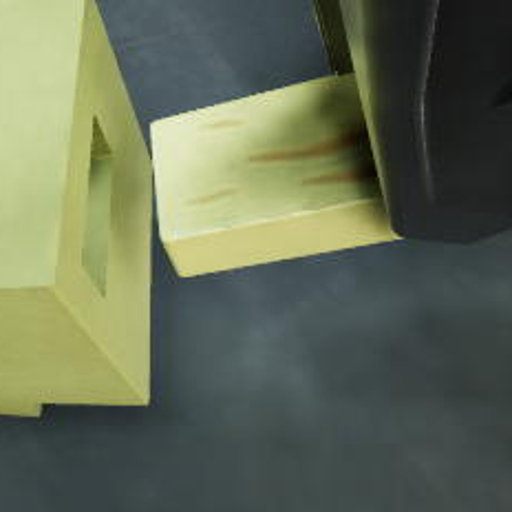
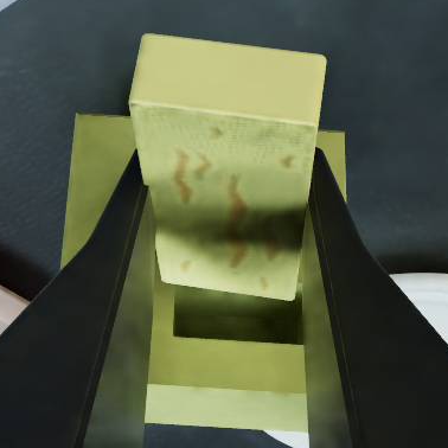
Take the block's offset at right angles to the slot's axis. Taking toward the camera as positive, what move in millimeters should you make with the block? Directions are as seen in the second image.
4.2 mm
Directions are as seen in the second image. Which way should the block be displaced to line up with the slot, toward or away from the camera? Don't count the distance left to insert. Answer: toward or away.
toward
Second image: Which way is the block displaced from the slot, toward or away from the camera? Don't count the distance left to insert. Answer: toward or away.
away
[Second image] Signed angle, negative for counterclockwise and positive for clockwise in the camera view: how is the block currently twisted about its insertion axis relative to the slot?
7°
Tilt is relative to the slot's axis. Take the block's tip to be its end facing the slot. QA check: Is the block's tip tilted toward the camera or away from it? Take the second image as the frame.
The tip is tilted 6° away from the camera.
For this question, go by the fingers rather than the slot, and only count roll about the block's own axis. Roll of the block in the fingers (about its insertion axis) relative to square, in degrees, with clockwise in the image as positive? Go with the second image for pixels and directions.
8°
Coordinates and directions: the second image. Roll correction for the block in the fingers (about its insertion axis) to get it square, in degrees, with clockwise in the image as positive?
-8°
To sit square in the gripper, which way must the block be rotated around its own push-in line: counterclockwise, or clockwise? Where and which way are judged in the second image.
It must be rotated counterclockwise, by 8 degrees.
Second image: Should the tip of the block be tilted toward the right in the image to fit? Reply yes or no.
no
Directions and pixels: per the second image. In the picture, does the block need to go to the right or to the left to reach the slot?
It needs to go to the right.
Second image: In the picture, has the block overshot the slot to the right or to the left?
It has overshot to the left.
